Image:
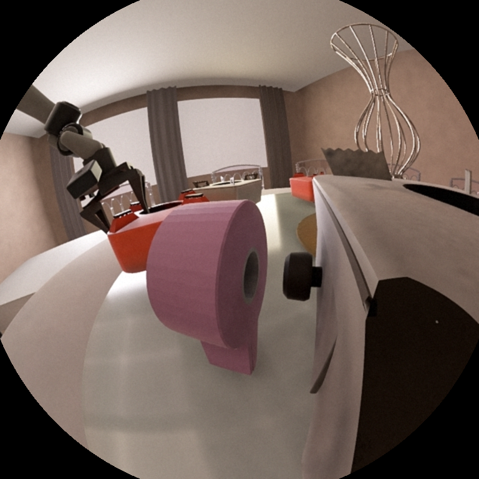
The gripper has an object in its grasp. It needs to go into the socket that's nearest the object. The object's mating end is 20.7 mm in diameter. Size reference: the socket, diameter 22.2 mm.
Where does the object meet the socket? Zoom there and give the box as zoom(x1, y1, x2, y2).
zoom(190, 130, 420, 360)
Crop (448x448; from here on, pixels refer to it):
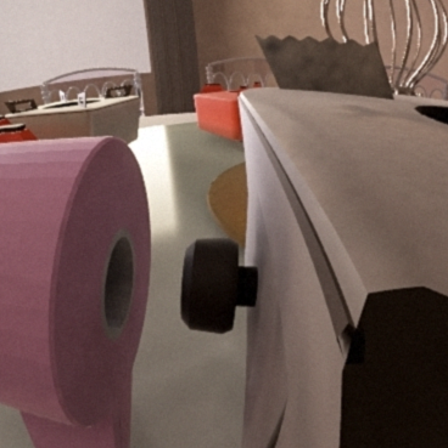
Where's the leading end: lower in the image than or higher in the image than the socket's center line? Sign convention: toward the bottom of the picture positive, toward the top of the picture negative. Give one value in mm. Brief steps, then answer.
Leading end at [185, 283], socket at [120, 284]
Gap along the axis ≈ 15.0 mm
Pushed straight in, it lands at [119, 278]
Its miss has a component of 6.4 px toward the top of the picture
Scale that way ≈ 4.33 px/mm
Offset = 6.4 / 4.33 = 1.5 mm
Answer: -1.5
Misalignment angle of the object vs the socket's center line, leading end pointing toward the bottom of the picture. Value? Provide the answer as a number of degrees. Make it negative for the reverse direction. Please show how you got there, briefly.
Leading end at [185, 283]
50 mm back along its center line: [397, 288]
If it were straight, that would be at [397, 290]
The difference has a component of 2.1 px toward the top of the picture
At about 4.52 px/mm, that's 2.1 / 4.52 = 0.5 mm
Its back end leans asin(0.5 / 50) = 1° that way, so its leading end points toward the bottom of the picture
Answer: 1
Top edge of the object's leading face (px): [188, 240]
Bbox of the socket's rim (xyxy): [104, 236, 133, 331]
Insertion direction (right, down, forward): [-0.93, -0.03, 0.36]
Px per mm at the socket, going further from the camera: 1.2
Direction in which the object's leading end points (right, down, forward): [-0.93, -0.02, 0.36]
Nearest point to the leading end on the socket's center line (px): [185, 290]
